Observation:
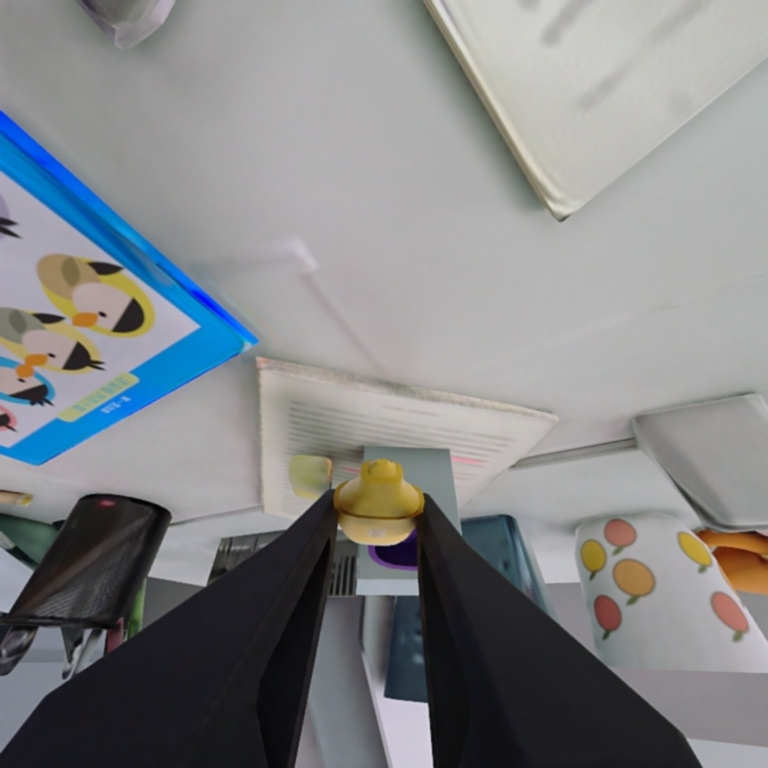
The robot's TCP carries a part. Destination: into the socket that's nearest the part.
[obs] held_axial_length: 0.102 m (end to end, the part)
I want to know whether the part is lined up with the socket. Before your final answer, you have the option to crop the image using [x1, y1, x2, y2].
[250, 380, 520, 650]
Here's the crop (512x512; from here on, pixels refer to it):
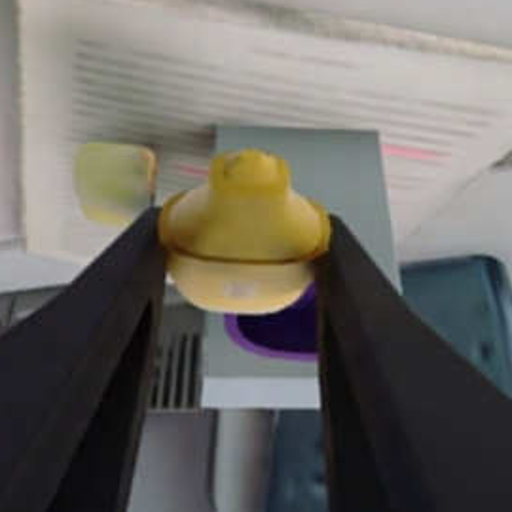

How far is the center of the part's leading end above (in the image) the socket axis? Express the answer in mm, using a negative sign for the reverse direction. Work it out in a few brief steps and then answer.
Leading end at x=238, y=287, socket at x=301, y=314
Gap along the axis ≈ 9.5 mm
Pushed straight in, it lands at x=236, y=297
Its miss has a component of 15.2 px up in the image
Scale that way ≈ 4.29 px/mm
Offset = 15.2 / 4.29 = 3.5 mm
=> 3.5

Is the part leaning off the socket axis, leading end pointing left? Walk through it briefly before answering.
Leading end at x=238, y=287
50 mm back along its center line: x=242, y=249
If it were straight, that would be at x=255, y=210
The difference has a component of 12.9 px left
At about 5.7 px/mm, that's 12.9 / 5.7 = 2.3 mm
Its rear end leans asin(2.3 / 50) = 3° that way, so its leading end points right
=> no

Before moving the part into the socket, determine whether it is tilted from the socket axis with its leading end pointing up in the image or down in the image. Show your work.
Leading end at x=238, y=287
50 mm back along its center line: x=242, y=249
If it were straight, that would be at x=255, y=210
The difference has a component of 38.4 px down in the image
At about 5.73 px/mm, that's 38.4 / 5.73 = 6.7 mm
Its rear end leans asin(6.7 / 50) = 8° that way, so its leading end points up in the image
=> up
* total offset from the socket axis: 16.7 mm
